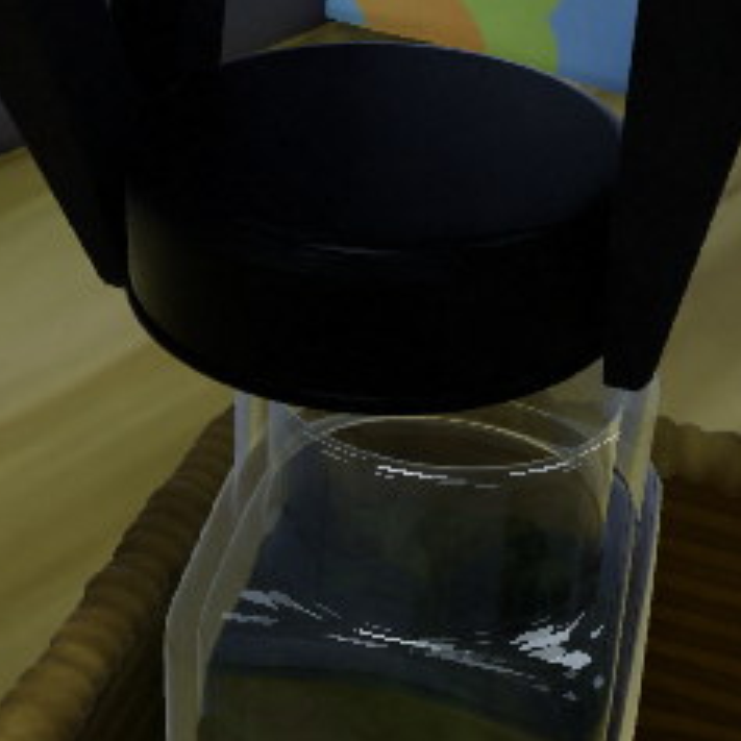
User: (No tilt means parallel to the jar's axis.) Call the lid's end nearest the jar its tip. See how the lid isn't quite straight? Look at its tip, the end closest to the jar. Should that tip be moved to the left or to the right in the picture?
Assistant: Left
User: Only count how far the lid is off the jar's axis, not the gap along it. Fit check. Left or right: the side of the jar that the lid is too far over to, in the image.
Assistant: Left
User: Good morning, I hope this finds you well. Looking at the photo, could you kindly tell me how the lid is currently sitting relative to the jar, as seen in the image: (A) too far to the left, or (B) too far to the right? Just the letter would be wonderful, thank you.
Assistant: A
